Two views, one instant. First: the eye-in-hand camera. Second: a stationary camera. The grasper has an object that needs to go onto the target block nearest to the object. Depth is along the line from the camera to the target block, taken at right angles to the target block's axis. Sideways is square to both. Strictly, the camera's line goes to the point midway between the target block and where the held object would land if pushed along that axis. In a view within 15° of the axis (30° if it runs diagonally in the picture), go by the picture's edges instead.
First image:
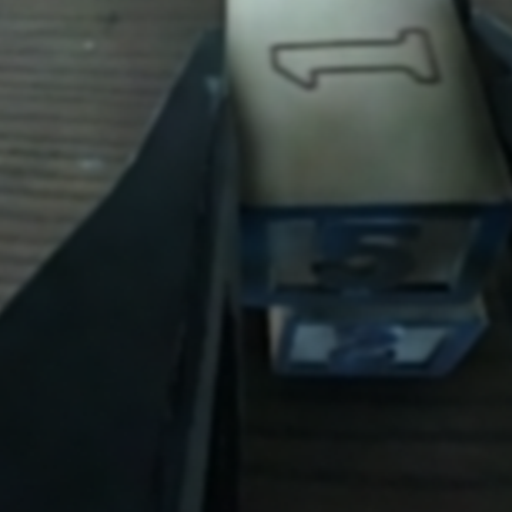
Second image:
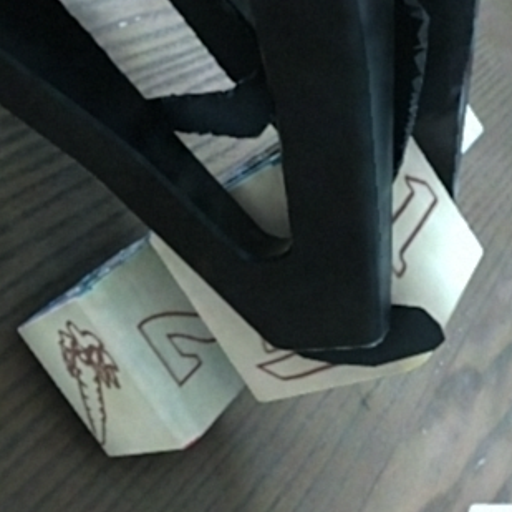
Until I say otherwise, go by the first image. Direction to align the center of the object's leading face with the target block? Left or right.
right
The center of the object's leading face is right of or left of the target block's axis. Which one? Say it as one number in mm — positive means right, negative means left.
-4.8
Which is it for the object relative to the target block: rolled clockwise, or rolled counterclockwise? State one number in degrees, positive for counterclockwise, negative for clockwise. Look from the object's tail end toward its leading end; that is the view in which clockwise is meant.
0
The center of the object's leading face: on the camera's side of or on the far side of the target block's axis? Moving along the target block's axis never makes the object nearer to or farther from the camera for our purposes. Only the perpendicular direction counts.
camera's side
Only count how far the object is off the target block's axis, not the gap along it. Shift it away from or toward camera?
Away
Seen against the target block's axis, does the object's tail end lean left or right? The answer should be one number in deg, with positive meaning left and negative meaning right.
4
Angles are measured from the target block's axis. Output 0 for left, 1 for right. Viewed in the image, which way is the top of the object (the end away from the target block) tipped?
0
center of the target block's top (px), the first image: x=370, y=205
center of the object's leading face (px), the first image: x=341, y=186
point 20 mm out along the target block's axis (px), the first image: x=391, y=145
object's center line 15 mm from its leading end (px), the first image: x=346, y=134
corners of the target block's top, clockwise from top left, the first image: x=274, y=112, x=435, y=113, x=489, y=322, x=288, y=320
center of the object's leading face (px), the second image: x=248, y=272
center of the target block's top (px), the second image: x=193, y=317
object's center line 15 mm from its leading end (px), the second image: x=316, y=242
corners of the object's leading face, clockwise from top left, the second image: x=140, y=238, x=243, y=161, x=334, y=299, x=253, y=404
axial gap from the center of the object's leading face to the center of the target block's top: 11.2 mm
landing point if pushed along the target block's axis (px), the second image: x=208, y=289
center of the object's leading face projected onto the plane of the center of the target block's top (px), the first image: x=332, y=217
